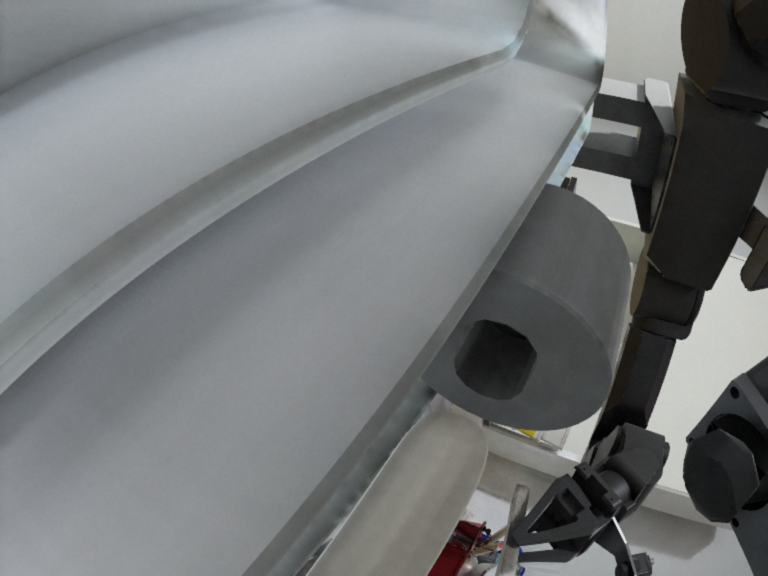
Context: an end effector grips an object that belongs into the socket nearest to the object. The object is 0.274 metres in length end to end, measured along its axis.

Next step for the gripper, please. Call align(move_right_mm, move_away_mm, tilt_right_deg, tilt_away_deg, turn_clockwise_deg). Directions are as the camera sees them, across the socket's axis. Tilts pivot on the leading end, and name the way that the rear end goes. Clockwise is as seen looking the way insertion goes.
align(-0.2, -2.8, 0, -3, 0)
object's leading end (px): (460, 427)
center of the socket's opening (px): (492, 364)
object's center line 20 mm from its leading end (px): (408, 516)
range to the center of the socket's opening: 8.4 cm
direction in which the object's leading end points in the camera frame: [0.53, -0.66, 0.54]
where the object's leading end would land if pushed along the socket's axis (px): (489, 371)
